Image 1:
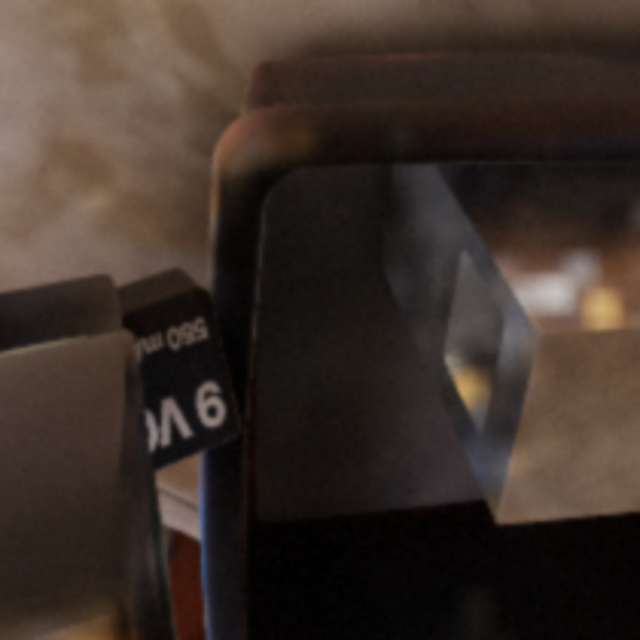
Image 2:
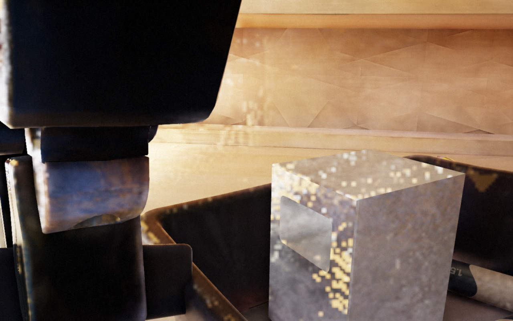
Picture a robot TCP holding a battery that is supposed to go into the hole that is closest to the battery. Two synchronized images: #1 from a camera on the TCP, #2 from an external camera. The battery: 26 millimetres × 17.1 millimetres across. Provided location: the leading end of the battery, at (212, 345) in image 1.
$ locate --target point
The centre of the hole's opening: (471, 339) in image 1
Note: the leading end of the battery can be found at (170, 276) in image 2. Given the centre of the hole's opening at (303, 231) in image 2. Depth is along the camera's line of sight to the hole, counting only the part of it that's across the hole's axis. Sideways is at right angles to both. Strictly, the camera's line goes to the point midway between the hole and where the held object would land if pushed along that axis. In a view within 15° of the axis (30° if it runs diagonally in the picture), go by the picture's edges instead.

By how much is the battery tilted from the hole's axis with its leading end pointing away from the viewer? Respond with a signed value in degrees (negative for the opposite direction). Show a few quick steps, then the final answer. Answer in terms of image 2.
If it were straight, the battery would be seen about 75° from end-on
It's seen about 62° from end-on
Its rear end leans 75 - 62 = 13° toward the viewer, so its leading end points away from the viewer
Answer: +13
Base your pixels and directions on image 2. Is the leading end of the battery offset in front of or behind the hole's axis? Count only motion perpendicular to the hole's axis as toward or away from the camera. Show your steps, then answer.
Image 2: leading end at (170, 276), hole at (303, 231)
Image 1: leading end at (212, 345), hole at (471, 339)
Let g be the gap along the axis, d the offset away from image 2's camera, and s the offset downward in image 2
s ≈ 2.2 mm
In image 2 it looks 38.5 mm out along the axis: 0.82 g + 0.58 d - 0.01 s = 38.5
In image 1 it looks -2.1 mm across the axis (down is positive): -0.97 d - 0.26 s = -2.1
Solving: g = 45.9 mm, d = 1.6 mm
Answer: behind
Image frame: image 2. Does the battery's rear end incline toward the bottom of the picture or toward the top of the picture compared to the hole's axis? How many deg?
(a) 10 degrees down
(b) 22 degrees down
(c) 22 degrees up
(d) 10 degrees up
d
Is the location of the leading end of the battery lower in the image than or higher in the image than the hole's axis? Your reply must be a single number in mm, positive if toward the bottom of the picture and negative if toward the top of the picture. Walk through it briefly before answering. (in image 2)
Leading end at (170, 276), hole at (303, 231)
Gap along the axis ≈ 46.1 mm
Pushed straight in, it lands at (302, 238)
Its miss has a component of 6.9 px toward the bottom of the picture
Scale that way ≈ 3.05 px/mm
Offset = 6.9 / 3.05 = 2.3 mm
Answer: +2.3
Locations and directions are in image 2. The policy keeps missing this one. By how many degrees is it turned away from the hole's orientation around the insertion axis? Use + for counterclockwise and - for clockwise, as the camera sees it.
24°
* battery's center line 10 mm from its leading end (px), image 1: (158, 365)
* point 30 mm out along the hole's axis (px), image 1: (306, 351)
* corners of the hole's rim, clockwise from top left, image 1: (462, 245), (506, 319), (481, 438), (442, 356)
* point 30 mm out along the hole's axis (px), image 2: (222, 253)
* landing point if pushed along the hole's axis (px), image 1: (465, 327)
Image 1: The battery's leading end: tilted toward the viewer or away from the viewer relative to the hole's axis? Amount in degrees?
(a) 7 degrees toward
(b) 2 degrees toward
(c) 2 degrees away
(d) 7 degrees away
d
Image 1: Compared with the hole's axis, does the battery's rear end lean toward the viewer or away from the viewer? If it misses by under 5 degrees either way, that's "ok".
toward
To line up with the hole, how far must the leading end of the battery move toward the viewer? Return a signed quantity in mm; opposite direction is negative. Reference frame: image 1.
+1.8
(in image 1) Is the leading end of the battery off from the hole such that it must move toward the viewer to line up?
yes
